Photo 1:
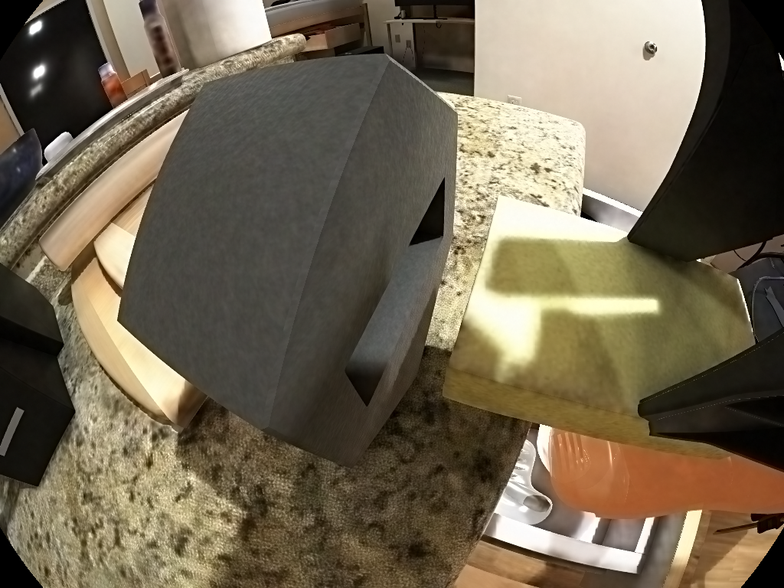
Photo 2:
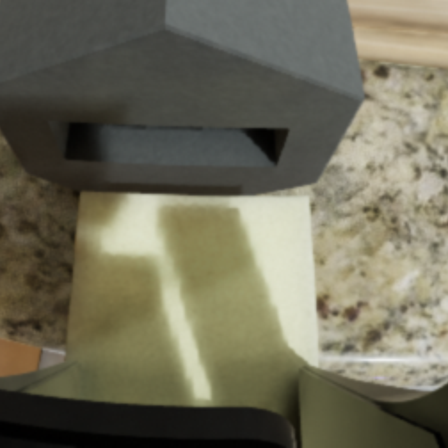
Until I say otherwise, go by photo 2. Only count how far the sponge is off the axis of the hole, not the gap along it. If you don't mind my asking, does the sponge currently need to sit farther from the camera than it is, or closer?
closer

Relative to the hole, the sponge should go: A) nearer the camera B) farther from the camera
A

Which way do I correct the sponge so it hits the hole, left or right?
left
